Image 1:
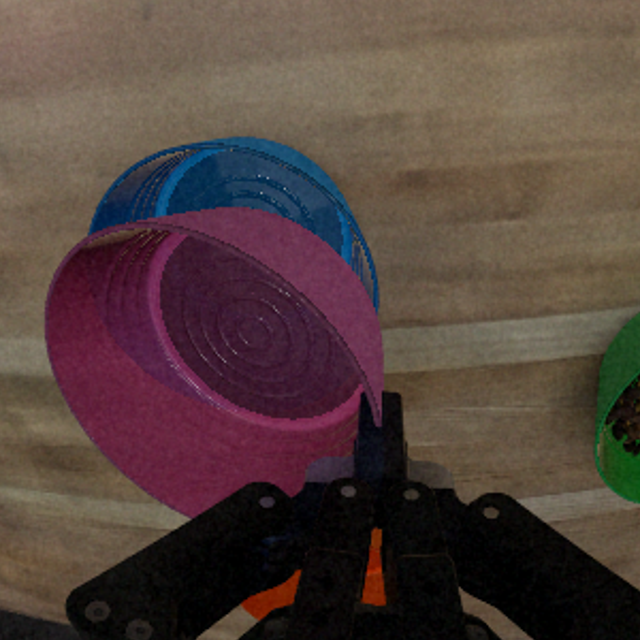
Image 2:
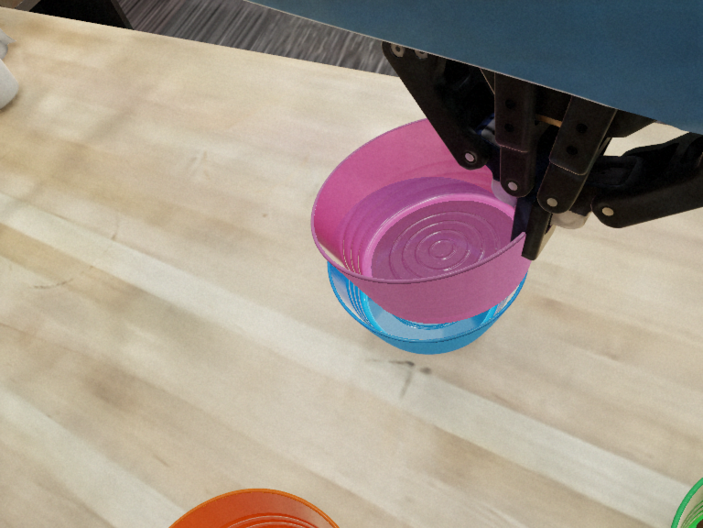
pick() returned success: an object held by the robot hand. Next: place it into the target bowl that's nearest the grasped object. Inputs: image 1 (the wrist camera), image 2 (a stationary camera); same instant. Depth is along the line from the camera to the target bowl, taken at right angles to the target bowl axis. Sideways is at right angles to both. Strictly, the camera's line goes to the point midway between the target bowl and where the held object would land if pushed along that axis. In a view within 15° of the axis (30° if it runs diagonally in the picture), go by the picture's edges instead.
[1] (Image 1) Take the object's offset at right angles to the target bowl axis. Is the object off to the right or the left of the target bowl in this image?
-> The right
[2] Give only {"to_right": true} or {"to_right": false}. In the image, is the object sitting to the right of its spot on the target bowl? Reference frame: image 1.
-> {"to_right": true}
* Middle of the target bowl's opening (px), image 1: (225, 293)
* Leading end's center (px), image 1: (258, 326)
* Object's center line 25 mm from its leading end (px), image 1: (228, 364)
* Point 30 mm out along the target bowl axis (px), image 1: (203, 337)
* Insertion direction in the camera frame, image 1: [0.01, -0.37, 0.93]
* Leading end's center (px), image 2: (443, 253)
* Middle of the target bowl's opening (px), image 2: (425, 250)
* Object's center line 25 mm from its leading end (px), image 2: (433, 222)
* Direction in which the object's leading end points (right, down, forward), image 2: [0.33, 0.64, 0.69]
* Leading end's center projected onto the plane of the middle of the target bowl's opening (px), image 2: (444, 267)
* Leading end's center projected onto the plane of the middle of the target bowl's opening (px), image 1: (265, 306)
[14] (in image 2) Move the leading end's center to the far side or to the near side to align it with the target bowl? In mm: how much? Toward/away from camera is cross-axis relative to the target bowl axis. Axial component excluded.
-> Far side, 12.8 mm
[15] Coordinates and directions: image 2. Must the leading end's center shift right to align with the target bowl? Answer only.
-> No
